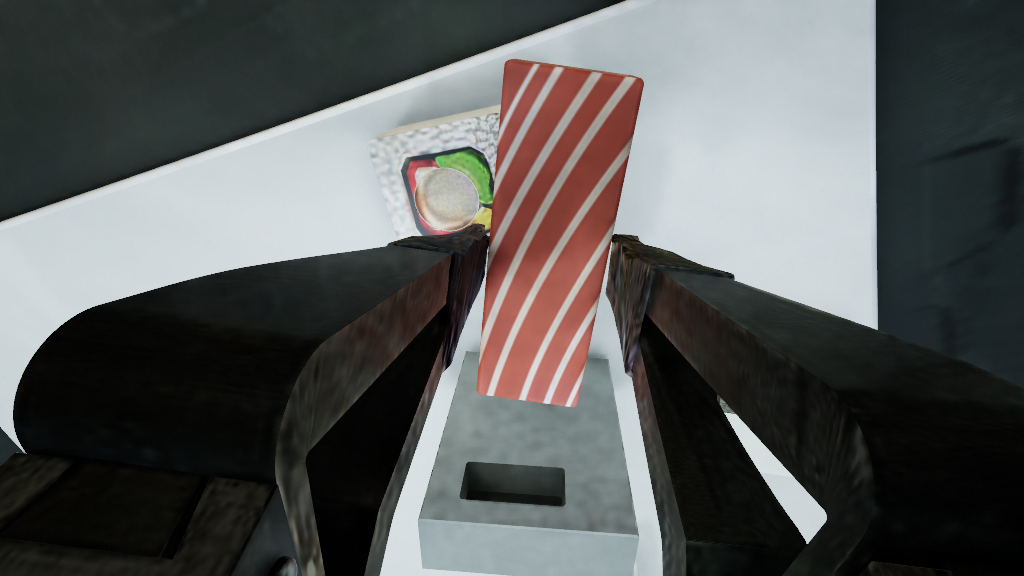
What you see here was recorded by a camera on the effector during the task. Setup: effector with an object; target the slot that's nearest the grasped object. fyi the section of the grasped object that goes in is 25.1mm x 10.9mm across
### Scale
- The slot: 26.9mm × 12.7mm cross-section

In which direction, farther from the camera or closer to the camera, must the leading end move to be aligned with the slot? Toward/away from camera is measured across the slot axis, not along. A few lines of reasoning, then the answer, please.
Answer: Leading end at x=527, y=388, slot at x=513, y=482
Gap along the axis ≈ 24.4 mm
Pushed straight in, it lands at x=524, y=460
Its miss has a component of 23.0 px farther from the camera
Scale that way ≈ 2.87 px/mm
Offset = 23.0 / 2.87 = 8.0 mm
So: closer
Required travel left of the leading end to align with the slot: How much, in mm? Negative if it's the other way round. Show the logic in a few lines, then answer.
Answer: Leading end at x=527, y=388, slot at x=513, y=482
Gap along the axis ≈ 24.4 mm
Pushed straight in, it lands at x=524, y=460
Its miss has a component of 10.5 px right
Scale that way ≈ 3.72 px/mm
Offset = 10.5 / 3.72 = 2.8 mm
So: 2.8
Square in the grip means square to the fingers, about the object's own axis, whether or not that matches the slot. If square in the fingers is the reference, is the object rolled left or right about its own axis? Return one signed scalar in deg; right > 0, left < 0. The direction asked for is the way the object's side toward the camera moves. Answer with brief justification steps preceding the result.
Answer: Across its leading end, its midline runs from x=478, y=382 to x=576, y=395
Square in the fingers, that would run from x=478, y=382 to x=576, y=395
So it's rolled about 0°
So: 0
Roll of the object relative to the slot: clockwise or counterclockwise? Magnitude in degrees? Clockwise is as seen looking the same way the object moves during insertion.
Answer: clockwise, 1°
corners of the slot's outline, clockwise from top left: x=466, y=461, x=564, y=467, x=565, y=506, x=458, y=499
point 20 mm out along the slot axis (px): x=515, y=423
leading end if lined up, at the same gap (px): x=515, y=409
